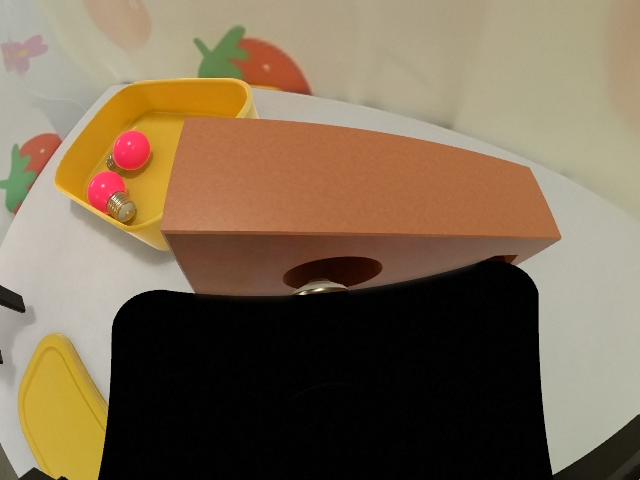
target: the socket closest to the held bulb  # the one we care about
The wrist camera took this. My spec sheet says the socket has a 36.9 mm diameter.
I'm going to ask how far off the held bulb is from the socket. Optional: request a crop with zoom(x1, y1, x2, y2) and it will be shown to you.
zoom(190, 200, 410, 420)
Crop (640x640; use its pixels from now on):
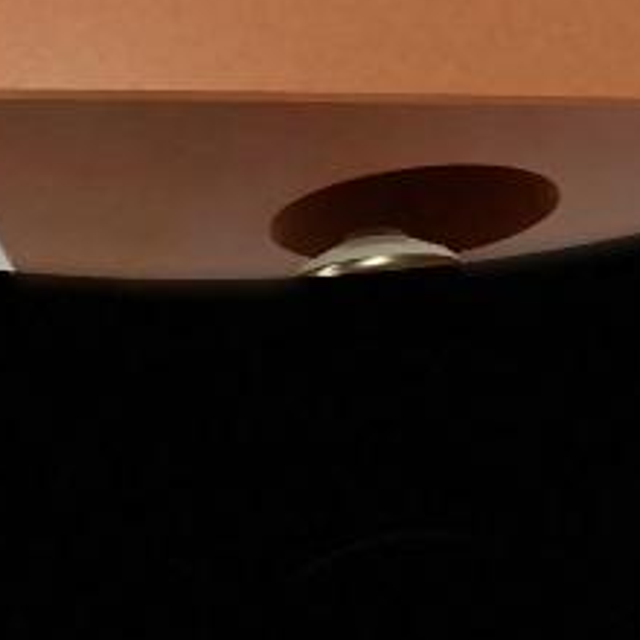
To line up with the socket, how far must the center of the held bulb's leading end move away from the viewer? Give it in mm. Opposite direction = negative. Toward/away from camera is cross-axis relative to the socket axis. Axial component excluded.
2
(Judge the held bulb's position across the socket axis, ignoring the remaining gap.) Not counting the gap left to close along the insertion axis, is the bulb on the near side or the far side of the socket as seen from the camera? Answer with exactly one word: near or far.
near
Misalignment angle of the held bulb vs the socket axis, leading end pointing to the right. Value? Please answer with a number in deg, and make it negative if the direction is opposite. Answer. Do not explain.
0
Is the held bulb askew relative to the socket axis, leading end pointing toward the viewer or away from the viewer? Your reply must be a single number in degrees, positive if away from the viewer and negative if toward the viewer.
-3
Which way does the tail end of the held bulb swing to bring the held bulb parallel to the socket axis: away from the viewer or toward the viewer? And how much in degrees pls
3° toward
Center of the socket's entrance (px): (415, 221)
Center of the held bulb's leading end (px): (372, 230)
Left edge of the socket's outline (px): (270, 237)
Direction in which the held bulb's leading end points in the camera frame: [-0.11, -0.92, 0.38]
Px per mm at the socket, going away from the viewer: 2.4
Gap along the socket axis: 1 mm
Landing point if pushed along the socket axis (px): (371, 221)
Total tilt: 3°
